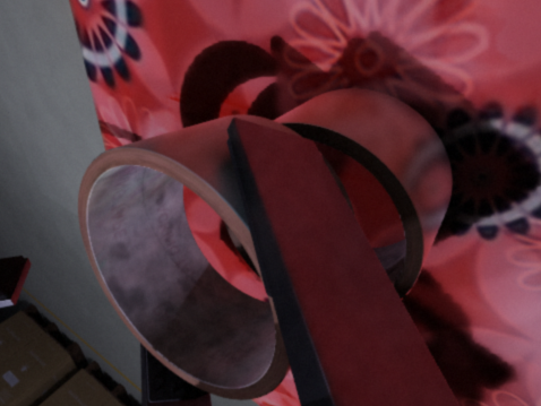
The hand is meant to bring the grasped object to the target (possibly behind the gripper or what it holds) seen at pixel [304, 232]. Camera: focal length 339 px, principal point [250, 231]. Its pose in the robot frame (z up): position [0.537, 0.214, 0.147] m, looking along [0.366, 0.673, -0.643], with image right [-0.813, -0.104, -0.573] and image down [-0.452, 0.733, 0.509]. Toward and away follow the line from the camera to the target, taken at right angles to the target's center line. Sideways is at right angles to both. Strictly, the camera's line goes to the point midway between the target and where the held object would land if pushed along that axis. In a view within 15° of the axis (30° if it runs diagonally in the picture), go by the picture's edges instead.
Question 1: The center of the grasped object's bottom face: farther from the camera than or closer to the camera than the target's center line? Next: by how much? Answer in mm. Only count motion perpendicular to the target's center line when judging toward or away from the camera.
8.9 mm farther
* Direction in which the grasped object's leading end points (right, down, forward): [0.56, -0.42, 0.72]
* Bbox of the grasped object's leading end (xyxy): [175, 114, 357, 313]

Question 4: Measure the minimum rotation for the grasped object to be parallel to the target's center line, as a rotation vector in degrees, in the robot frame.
[-7, 0, 0]
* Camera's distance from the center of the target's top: 13.7 cm

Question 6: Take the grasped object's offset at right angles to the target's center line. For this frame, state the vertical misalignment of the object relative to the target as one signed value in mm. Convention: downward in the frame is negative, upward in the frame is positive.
+16.4 mm

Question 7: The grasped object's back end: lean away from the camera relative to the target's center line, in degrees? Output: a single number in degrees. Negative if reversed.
-6

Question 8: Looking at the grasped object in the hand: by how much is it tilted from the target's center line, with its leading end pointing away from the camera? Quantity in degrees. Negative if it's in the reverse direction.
6

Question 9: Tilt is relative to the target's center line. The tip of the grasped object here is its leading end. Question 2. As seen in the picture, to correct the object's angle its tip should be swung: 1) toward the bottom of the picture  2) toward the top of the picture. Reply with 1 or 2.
2

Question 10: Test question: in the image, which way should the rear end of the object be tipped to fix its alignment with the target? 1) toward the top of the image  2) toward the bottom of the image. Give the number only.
2

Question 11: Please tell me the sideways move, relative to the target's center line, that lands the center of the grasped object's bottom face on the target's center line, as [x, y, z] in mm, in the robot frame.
[-18.6, -1.2, 0.0]
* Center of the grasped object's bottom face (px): [253, 224]

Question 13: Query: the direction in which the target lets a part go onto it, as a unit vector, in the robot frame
[0.00, 0.00, -1.00]
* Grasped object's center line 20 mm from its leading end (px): [222, 247]
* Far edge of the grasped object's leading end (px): [209, 271]
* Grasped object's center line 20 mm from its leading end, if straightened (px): [222, 251]
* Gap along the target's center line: 9.1 mm
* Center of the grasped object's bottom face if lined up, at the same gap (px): [293, 244]

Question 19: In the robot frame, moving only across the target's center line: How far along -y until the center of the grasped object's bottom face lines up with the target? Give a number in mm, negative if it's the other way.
1.2
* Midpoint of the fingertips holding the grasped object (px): [206, 238]
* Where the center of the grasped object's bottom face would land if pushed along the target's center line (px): [265, 214]
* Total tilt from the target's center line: 7 deg
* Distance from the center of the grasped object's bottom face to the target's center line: 18.6 mm
